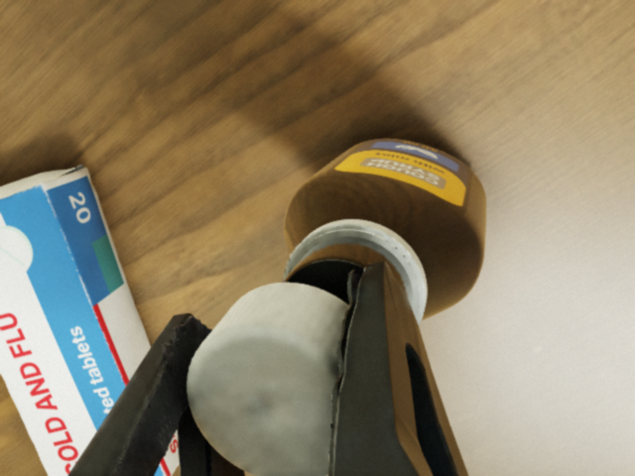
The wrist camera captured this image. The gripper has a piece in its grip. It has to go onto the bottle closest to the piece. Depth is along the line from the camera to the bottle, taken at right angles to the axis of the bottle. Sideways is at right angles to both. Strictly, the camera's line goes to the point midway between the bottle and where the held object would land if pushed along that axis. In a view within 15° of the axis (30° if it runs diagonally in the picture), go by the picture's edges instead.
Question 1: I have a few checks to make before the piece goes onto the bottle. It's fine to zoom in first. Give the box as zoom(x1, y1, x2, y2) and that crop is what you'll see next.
zoom(140, 146, 470, 476)
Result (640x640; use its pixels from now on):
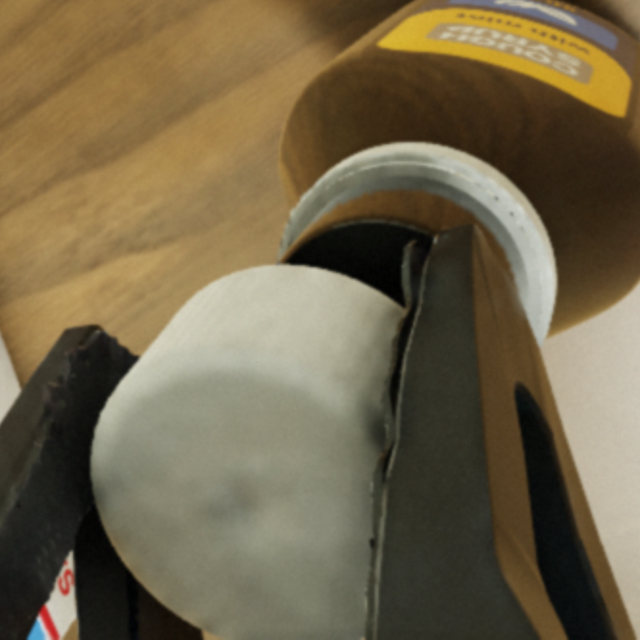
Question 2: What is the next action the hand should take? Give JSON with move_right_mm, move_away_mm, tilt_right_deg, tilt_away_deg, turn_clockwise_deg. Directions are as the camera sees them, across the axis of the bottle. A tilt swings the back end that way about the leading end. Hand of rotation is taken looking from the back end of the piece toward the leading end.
{"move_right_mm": 2.4, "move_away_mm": -5.7, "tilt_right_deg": 0, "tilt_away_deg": -5, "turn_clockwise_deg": 0}
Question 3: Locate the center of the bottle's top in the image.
(381, 340)
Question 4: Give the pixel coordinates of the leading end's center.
(308, 414)
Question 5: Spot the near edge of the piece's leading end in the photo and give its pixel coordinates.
(380, 290)
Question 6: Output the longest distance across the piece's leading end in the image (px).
332 px
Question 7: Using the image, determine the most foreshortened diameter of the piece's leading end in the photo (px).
270 px
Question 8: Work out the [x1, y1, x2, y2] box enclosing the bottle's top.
[257, 217, 511, 457]
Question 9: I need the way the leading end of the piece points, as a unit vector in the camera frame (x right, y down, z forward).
[0.28, -0.36, 0.89]
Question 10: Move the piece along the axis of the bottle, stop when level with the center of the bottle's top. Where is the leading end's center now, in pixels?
(333, 373)
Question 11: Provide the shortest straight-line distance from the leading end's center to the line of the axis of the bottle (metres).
0.0062 m
